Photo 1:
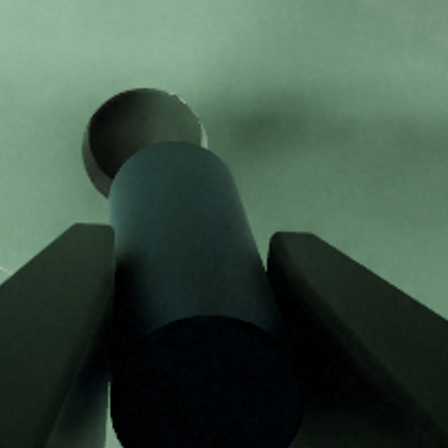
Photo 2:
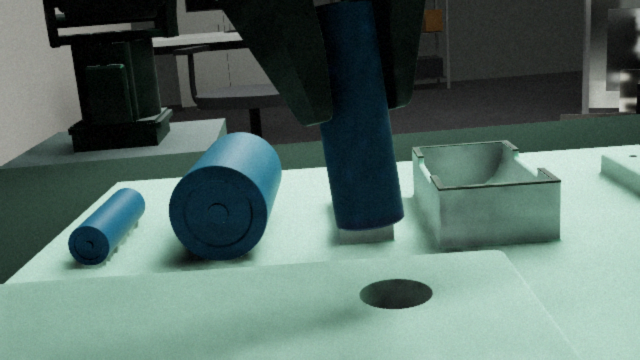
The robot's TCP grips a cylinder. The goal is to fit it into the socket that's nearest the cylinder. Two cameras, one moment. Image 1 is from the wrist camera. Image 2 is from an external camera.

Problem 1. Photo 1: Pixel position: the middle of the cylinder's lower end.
(173, 201)
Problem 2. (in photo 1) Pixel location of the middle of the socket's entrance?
(144, 150)
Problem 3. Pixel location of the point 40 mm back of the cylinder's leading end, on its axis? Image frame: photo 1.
(198, 354)
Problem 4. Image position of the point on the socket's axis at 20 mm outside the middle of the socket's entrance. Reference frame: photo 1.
(144, 177)
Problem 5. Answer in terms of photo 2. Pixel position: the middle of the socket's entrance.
(395, 293)
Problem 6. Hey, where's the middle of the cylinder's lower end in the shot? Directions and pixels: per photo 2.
(370, 222)
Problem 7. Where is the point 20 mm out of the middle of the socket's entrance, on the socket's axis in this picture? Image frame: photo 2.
(391, 210)
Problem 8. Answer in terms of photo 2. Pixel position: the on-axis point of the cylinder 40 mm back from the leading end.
(342, 47)
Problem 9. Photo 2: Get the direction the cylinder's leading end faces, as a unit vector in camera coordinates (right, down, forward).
[0.17, 0.98, 0.14]
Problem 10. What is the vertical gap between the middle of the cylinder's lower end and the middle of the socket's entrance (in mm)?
17.1 mm
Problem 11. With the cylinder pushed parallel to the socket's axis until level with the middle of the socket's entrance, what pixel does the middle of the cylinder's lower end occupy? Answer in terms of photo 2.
(374, 291)
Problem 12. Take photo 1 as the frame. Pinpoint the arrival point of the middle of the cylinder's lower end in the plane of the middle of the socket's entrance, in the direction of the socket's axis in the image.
(170, 175)
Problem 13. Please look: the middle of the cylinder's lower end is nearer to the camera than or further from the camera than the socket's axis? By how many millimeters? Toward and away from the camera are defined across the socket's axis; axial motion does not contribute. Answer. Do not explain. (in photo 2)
further, 1.2 mm
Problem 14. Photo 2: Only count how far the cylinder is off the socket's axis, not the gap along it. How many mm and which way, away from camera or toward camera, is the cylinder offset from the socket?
1.2 mm away from the camera.
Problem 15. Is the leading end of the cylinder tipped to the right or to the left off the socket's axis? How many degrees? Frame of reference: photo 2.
right, 5.8°
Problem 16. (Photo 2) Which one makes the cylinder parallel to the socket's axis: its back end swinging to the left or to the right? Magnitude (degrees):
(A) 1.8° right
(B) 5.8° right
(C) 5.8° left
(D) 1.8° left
B
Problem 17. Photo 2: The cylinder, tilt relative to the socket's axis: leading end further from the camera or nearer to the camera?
nearer
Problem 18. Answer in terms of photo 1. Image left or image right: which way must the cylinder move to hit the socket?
Image left
